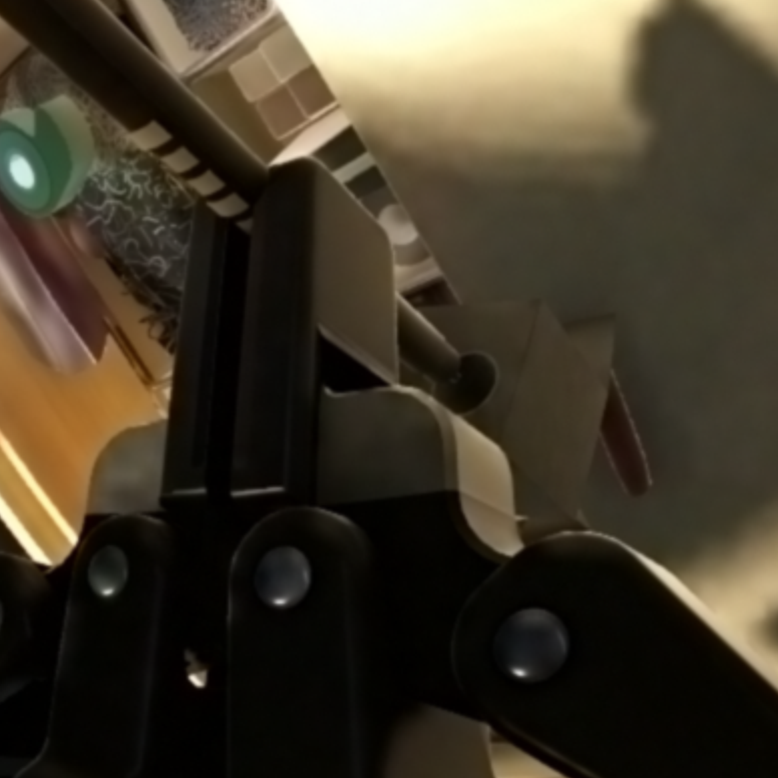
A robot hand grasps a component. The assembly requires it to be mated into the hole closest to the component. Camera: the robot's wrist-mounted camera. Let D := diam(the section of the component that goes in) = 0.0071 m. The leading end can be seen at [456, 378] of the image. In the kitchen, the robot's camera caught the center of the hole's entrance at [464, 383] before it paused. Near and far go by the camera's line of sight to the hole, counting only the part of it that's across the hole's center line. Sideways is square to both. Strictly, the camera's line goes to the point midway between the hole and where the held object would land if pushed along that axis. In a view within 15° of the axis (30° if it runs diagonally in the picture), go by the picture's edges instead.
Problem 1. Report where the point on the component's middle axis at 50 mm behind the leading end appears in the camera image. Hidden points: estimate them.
[296, 236]
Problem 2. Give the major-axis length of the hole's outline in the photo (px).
71 px
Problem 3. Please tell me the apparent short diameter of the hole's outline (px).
51 px
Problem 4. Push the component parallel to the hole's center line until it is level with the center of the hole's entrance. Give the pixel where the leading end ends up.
[464, 386]
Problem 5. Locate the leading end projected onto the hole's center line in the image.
[456, 375]
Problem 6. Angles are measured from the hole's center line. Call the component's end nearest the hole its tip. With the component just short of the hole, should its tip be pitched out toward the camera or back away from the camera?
Out toward the camera
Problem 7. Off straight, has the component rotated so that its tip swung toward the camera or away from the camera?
Away from the camera
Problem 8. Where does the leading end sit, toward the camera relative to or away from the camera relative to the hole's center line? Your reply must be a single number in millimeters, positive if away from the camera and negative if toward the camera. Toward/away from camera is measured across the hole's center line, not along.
0
